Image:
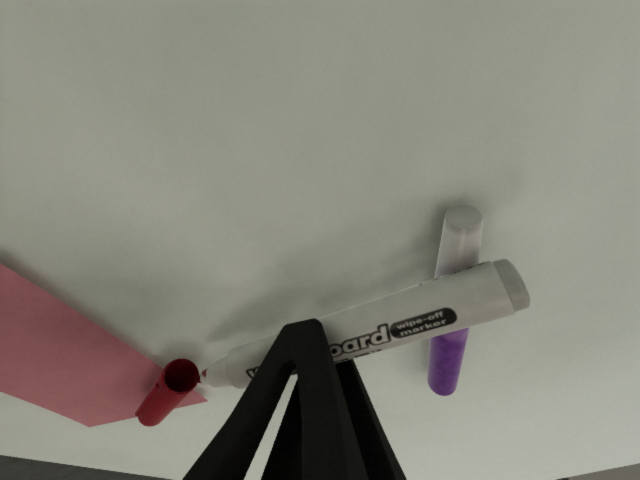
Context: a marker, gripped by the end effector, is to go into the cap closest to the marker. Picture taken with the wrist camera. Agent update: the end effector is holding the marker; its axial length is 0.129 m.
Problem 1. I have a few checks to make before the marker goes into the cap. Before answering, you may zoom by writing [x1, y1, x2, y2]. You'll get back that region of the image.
[140, 300, 270, 430]
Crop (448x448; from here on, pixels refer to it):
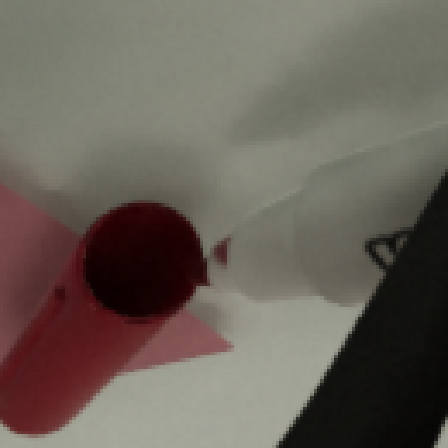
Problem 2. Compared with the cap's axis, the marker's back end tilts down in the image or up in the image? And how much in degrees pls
down, 2°
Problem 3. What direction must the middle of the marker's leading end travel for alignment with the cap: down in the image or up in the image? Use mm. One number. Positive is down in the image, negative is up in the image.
-2.4
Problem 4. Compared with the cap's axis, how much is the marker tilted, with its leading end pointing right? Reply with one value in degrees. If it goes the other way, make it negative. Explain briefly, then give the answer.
Leading end at (189, 278)
30 mm back along its center line: (375, 221)
If it were straight, that would be at (287, 166)
The difference has a component of 106.4 px right
At about 8.62 px/mm, that's 106.4 / 8.62 = 12.3 mm
Its back end leans asin(12.3 / 30) = 24° that way, so its leading end points left
Final answer: -24
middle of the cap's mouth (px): (142, 260)
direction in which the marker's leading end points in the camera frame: [-0.86, 0.38, 0.36]
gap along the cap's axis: 3.9 mm
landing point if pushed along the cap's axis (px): (178, 290)
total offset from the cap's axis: 5.9 mm
